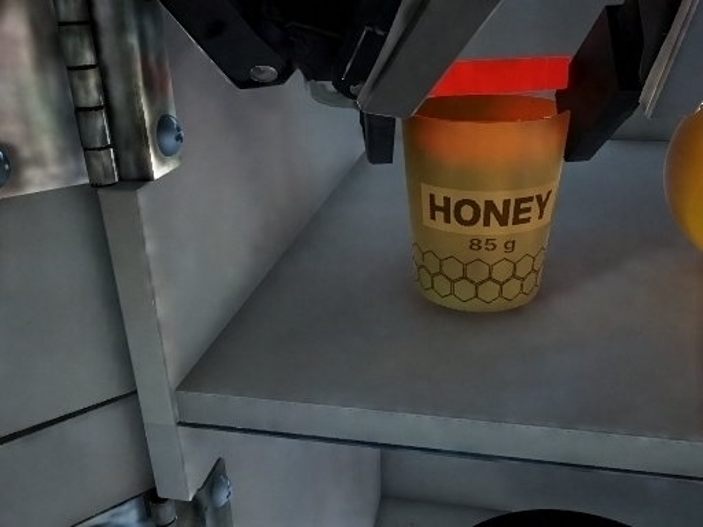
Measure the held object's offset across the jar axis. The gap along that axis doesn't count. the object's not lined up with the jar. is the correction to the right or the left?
to the right
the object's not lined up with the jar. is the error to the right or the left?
to the left
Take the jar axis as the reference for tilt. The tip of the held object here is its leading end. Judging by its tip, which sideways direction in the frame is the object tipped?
Right
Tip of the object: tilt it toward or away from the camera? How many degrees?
Away, 6°
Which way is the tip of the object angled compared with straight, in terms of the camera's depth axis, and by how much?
Toward the camera, 6°
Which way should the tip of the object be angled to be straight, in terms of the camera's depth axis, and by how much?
Away from the camera, 6°
